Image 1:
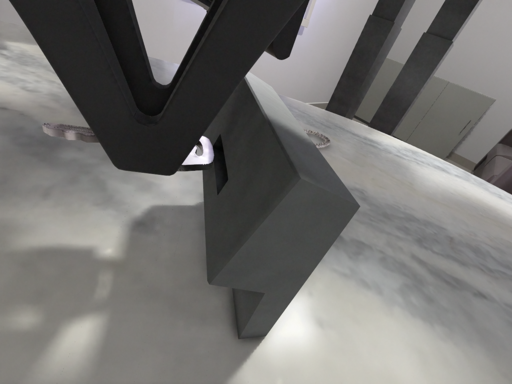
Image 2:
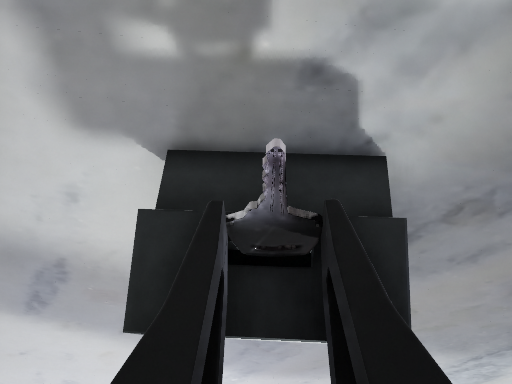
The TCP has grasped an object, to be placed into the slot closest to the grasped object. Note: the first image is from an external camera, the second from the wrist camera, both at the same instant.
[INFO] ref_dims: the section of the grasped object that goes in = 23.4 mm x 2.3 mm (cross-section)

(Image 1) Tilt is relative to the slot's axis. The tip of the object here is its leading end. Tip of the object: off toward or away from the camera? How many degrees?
Toward, 8.8°
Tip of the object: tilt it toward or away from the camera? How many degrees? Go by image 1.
Away, 8.8°
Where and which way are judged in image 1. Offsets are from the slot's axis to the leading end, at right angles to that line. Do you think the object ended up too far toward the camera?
No
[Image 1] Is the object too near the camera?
No
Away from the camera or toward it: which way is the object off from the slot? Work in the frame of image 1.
away
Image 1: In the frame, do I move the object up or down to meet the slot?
down
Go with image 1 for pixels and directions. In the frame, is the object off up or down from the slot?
up
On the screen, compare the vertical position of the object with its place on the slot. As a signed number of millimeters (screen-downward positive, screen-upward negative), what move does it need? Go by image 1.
+1 mm
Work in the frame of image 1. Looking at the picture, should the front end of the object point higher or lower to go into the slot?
lower
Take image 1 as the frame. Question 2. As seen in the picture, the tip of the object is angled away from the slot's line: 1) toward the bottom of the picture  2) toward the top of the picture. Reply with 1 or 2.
2
